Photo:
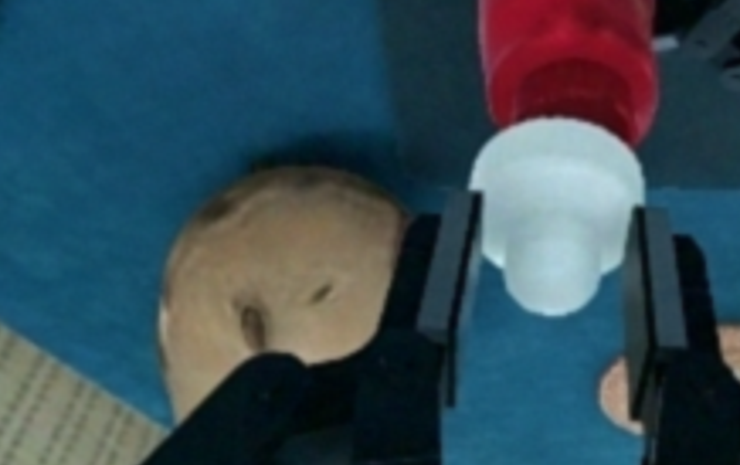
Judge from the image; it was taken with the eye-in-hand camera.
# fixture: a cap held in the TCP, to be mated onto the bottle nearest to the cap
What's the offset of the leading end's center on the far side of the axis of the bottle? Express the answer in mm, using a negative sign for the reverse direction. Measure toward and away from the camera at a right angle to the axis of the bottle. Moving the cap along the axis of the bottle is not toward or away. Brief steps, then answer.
Leading end at [557, 184], bottle at [575, 139]
Gap along the axis ≈ 11.8 mm
Pushed straight on, it lands at [556, 149]
Its miss has a component of 8.4 px away from the camera
Scale that way ≈ 3.09 px/mm
Offset = 8.4 / 3.09 = 2.7 mm
Answer: 2.7
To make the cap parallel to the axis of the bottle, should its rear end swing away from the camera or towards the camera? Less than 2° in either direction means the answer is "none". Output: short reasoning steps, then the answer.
If it were straight, the cap would be seen about 46° from end-on
It's seen about 42° from end-on
Its rear end leans 46 - 42 = 4° towards the camera, so its leading end points away from the camera
Answer: Away
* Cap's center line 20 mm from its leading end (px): [553, 250]
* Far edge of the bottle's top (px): [576, 184]
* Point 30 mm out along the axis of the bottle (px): [581, 238]
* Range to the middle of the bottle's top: 18.1 cm
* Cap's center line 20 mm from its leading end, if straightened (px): [559, 254]
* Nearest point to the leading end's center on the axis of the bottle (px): [577, 175]
